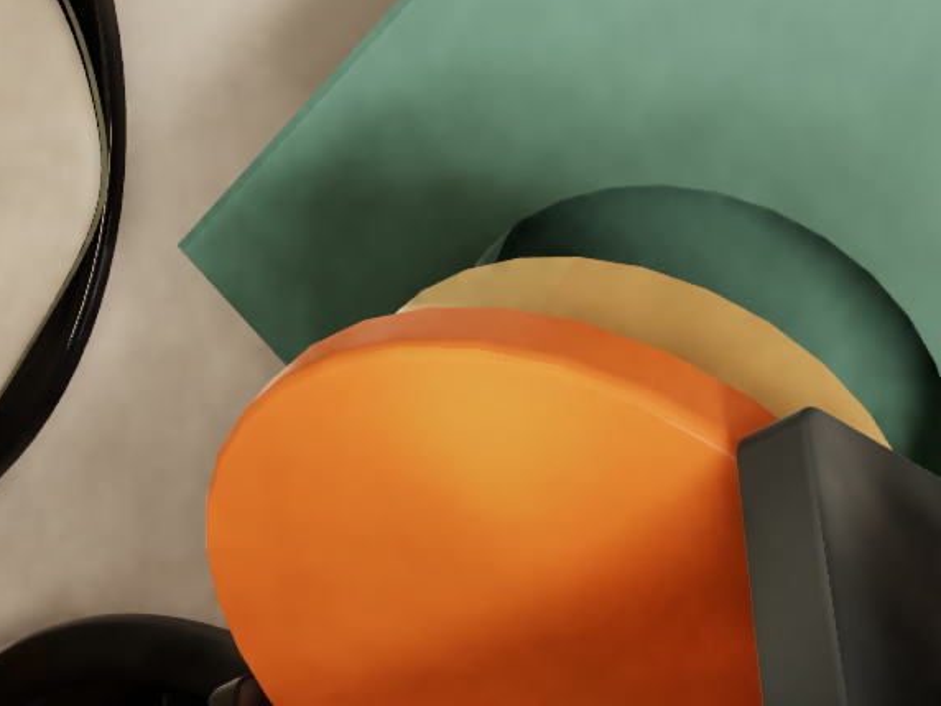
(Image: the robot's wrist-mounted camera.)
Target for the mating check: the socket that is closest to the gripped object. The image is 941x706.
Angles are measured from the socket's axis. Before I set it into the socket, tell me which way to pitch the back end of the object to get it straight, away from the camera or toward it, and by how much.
Toward the camera by 4°
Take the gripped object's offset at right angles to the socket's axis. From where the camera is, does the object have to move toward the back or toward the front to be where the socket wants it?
back
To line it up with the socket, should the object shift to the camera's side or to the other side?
the other side
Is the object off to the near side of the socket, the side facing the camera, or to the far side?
near
